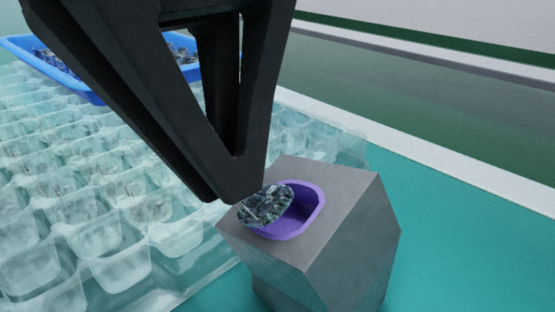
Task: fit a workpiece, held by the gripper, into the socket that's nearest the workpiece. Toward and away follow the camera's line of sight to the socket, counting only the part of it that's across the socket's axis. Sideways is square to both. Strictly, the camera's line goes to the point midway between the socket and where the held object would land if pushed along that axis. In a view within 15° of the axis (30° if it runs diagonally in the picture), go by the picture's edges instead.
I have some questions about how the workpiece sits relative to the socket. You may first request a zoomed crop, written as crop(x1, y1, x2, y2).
crop(170, 132, 350, 312)
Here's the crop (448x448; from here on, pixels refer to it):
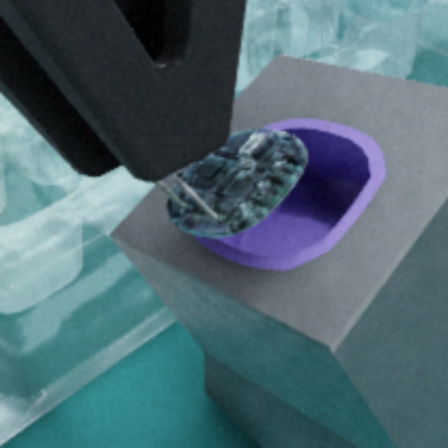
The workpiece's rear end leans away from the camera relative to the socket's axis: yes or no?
yes
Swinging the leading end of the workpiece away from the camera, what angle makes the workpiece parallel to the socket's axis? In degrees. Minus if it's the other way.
6
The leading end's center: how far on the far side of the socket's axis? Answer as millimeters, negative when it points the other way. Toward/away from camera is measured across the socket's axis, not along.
-3.0
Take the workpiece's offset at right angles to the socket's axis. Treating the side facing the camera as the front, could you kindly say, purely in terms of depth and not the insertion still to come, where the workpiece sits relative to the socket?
In front of it
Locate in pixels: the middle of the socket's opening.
(283, 187)
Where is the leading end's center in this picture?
(237, 182)
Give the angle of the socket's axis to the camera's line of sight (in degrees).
51 degrees
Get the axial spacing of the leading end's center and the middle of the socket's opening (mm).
8.1 mm
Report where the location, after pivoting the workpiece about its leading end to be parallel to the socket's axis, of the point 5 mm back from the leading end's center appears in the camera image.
(222, 159)
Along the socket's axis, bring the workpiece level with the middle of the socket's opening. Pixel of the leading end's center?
(260, 217)
